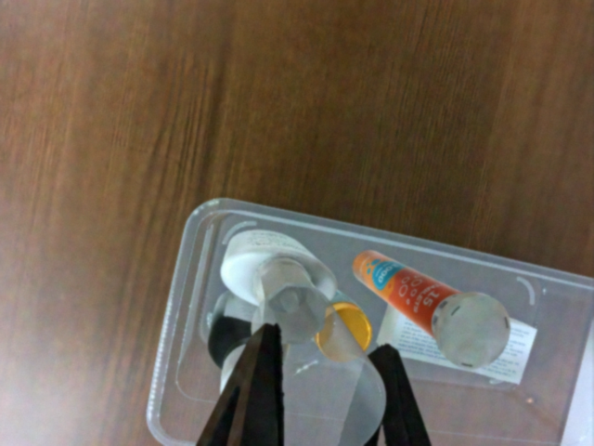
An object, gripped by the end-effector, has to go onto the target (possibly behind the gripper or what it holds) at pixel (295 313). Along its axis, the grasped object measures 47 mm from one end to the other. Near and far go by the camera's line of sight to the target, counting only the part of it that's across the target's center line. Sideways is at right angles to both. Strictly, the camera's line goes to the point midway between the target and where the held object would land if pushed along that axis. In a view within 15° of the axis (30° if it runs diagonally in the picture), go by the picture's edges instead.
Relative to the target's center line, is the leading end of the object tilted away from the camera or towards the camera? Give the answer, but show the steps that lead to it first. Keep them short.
If it were straight, the object would be seen about 23° from end-on
It's seen about 29° from end-on
Its tail end leans 29 - 23 = 6° away from the camera, so its leading end points towards the camera
So: Towards
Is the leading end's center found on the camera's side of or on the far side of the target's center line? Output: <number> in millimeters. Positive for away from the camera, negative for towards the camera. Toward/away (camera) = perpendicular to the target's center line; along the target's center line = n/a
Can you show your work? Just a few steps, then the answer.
Leading end at (294, 324), target at (295, 313)
Gap along the axis ≈ 5.7 mm
Pushed straight on, it lands at (291, 319)
Its miss has a component of 3.8 px away from the camera
Scale that way ≈ 2.48 px/mm
Offset = 3.8 / 2.48 = 1.5 mm
So: 1.5
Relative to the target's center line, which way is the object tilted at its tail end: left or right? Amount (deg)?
Right, 1°
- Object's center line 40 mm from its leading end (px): (324, 394)
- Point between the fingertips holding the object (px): (318, 350)
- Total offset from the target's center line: 2.4 mm
